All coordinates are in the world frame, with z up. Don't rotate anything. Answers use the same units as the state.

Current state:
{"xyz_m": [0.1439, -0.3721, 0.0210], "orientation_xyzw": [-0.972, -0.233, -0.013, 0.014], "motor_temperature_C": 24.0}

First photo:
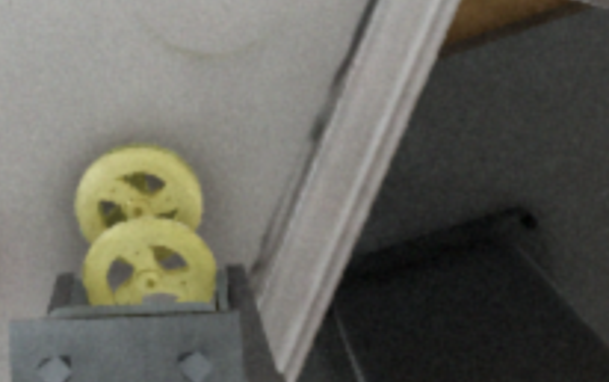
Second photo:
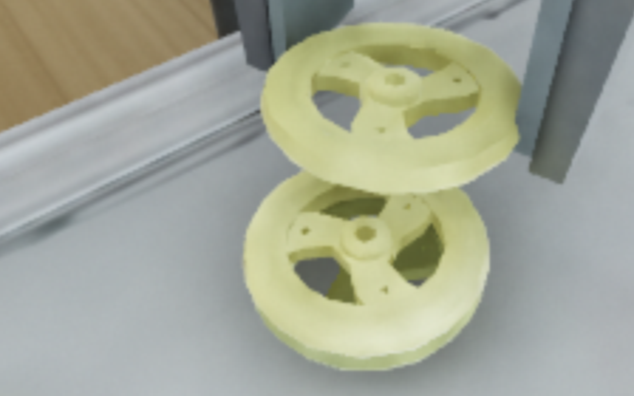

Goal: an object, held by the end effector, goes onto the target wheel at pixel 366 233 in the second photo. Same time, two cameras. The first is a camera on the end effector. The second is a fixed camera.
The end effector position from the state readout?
[0.1439, -0.3721, 0.0210]
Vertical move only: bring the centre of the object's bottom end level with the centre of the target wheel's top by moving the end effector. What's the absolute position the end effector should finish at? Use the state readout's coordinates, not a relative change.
[0.1439, -0.3721, 0.0101]
